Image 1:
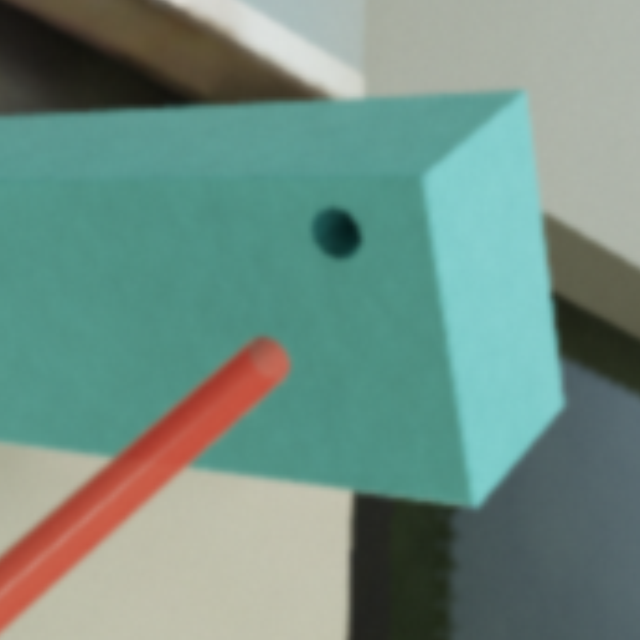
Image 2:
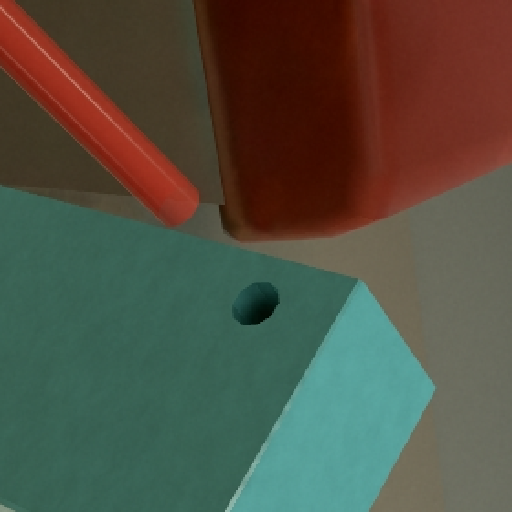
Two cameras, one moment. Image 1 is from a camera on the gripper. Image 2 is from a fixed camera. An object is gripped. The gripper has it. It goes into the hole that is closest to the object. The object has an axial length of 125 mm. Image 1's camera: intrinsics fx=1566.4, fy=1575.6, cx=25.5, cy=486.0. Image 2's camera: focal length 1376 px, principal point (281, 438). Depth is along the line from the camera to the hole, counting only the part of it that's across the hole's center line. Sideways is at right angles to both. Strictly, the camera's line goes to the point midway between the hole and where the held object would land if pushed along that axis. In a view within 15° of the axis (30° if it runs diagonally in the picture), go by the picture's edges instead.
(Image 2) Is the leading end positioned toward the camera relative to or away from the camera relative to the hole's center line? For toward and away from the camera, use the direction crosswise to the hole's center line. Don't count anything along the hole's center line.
toward

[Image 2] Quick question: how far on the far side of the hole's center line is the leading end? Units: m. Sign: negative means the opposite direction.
-0.0068

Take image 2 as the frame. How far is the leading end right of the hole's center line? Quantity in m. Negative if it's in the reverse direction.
0.0003
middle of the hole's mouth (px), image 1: (336, 233)
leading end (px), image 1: (269, 358)
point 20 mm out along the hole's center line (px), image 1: (250, 305)
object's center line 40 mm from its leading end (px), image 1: (32, 565)
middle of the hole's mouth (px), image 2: (255, 303)
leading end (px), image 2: (179, 206)
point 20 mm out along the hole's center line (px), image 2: (181, 212)
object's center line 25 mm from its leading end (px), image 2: (36, 63)
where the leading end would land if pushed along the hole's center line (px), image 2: (281, 332)
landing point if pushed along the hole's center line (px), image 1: (385, 256)
